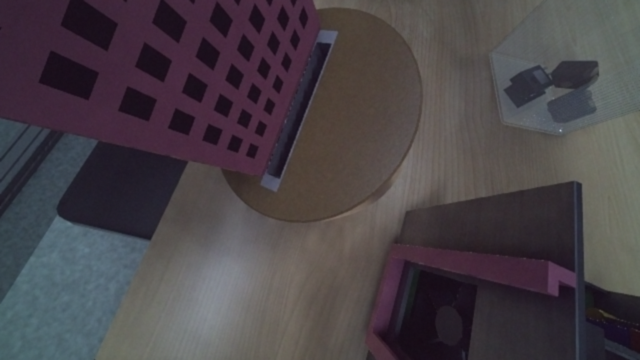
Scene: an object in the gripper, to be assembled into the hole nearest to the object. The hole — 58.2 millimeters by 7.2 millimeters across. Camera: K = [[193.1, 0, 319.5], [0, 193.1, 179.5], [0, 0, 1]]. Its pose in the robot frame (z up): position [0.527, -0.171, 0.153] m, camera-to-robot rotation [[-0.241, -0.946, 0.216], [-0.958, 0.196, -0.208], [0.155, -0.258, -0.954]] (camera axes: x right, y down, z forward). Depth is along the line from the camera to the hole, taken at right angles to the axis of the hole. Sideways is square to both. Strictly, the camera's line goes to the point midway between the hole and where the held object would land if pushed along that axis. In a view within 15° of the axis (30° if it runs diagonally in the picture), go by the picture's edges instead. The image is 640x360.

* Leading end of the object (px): x=288, y=101
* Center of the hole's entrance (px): x=298, y=109
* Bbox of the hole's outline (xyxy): [265, 41, 332, 179]
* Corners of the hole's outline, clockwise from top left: x=316, y=41, x=332, y=43, x=279, y=179, x=265, y=173
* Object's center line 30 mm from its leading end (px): x=220, y=28
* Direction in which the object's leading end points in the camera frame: [0.31, 0.12, 0.94]
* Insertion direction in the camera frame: [0.33, 0.13, 0.93]
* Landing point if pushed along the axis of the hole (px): x=300, y=114
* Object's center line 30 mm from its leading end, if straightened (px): x=218, y=28
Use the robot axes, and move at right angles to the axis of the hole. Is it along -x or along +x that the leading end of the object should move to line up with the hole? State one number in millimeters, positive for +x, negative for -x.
3
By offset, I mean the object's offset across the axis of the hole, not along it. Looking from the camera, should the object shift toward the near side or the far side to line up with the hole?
Far side
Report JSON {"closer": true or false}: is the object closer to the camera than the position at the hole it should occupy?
{"closer": true}
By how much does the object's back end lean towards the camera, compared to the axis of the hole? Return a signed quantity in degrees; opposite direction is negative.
1
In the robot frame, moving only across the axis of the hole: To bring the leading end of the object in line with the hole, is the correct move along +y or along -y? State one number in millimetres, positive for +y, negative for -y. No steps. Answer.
0
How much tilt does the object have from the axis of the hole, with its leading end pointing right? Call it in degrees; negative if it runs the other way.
0
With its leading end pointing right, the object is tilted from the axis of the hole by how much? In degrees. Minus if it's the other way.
0
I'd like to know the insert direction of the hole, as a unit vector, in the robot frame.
[0.00, -0.49, -0.87]
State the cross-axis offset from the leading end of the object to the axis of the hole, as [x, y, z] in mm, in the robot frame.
[2.6, 0.4, -0.2]
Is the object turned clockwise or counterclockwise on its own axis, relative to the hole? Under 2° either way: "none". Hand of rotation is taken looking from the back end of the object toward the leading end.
none
